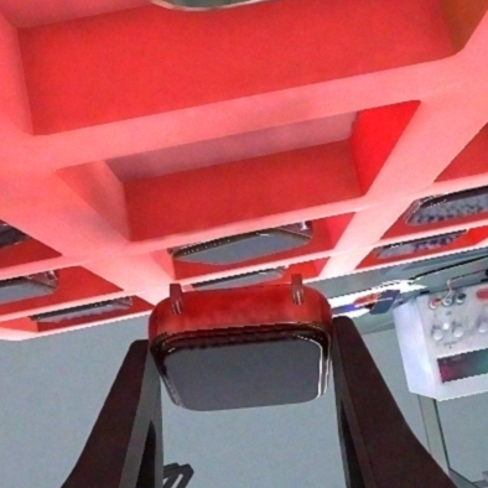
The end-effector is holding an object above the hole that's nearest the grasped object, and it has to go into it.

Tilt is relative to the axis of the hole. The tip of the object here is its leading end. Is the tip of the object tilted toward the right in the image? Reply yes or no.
yes

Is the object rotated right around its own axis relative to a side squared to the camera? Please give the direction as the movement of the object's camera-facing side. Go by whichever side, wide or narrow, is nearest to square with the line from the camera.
No

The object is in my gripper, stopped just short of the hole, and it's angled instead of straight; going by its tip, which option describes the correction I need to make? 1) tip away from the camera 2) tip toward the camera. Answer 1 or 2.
2

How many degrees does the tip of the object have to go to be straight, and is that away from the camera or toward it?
23°, toward the camera

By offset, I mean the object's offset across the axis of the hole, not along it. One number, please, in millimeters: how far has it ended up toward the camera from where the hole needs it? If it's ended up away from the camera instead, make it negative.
-21.5 mm

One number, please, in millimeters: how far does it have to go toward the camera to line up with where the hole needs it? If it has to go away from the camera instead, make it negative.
+21.5 mm
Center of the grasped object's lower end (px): (242, 323)
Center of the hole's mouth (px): (244, 188)
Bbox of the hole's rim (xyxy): [48, 98, 426, 244]
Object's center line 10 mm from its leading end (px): (245, 366)
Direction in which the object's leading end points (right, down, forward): [-0.08, -0.88, 0.46]
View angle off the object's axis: 64°
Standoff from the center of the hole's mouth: 23.7 mm
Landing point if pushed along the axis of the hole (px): (221, 216)
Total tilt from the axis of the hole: 24°
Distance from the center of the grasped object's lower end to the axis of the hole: 22.3 mm
